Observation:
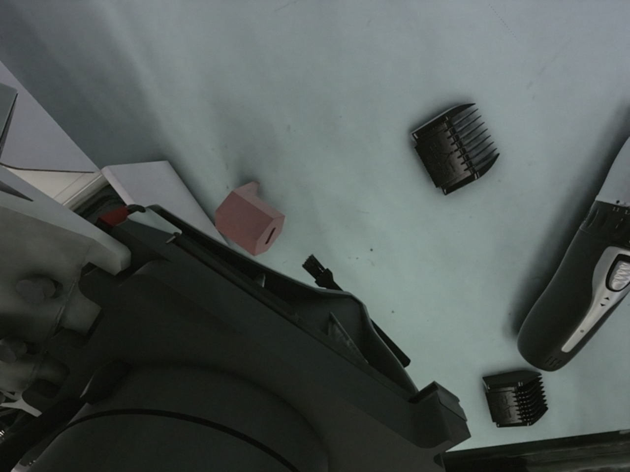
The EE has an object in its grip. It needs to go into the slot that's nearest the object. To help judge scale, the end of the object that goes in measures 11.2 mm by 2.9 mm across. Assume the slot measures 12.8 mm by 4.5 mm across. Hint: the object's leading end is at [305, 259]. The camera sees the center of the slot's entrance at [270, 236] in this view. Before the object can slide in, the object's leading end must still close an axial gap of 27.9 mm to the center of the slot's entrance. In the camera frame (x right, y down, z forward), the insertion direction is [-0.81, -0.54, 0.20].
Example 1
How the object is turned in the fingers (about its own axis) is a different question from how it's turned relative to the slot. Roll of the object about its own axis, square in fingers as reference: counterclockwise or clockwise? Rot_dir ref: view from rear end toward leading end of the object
Counterclockwise

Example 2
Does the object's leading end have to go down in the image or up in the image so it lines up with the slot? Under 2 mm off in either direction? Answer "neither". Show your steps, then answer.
Leading end at [305, 259], slot at [270, 236]
Gap along the axis ≈ 27.9 mm
Pushed straight in, it lands at [269, 233]
Its miss has a component of 1.1 px up in the image
Scale that way ≈ 1.62 px/mm
Offset = 1.1 / 1.62 = 0.7 mm
Answer: neither

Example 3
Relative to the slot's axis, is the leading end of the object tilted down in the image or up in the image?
Up

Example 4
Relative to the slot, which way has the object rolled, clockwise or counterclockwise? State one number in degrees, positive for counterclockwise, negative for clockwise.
15
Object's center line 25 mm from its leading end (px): [335, 290]
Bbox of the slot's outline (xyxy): [264, 227, 276, 244]
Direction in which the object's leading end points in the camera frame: [-0.69, -0.70, 0.21]
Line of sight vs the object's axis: 80°
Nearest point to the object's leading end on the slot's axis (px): [306, 261]
